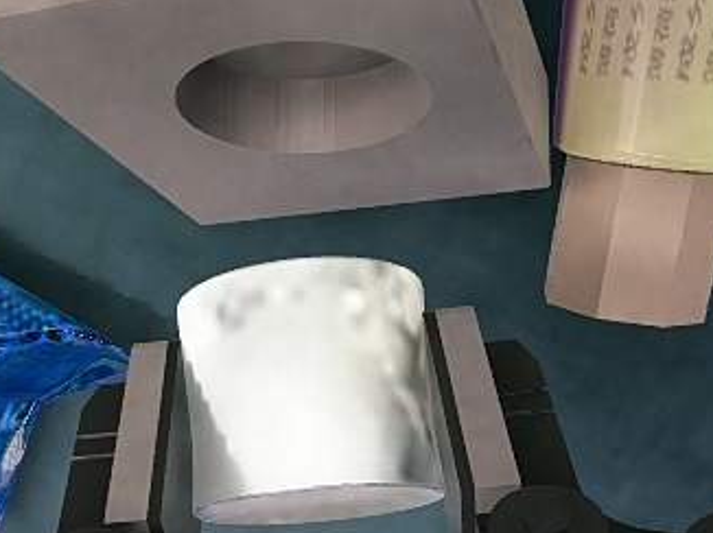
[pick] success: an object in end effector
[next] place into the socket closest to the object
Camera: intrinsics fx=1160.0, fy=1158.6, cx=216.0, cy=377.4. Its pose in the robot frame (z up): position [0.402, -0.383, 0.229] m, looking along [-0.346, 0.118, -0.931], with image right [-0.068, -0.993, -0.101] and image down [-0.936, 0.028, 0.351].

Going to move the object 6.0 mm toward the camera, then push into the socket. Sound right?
Not yet. Tilt the object's rear end 6° left and 2° away from the camera, pivoting on its leading end. Then make that move, and push it straight in.
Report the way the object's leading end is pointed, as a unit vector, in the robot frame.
[0.83, 0.08, -0.56]
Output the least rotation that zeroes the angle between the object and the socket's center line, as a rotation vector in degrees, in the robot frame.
[-4, -2, -5]
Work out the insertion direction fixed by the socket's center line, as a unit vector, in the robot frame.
[0.84, -0.04, -0.53]
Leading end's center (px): [298, 298]
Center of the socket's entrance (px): [302, 103]
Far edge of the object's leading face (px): [298, 332]
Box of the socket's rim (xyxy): [174, 41, 431, 152]
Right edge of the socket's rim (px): [431, 103]
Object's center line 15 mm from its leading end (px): [308, 401]
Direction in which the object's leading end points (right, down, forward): [-0.07, -0.97, 0.24]
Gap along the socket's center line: 26.8 mm
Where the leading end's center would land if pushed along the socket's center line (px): [302, 121]
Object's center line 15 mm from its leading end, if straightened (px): [296, 402]
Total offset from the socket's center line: 6.0 mm
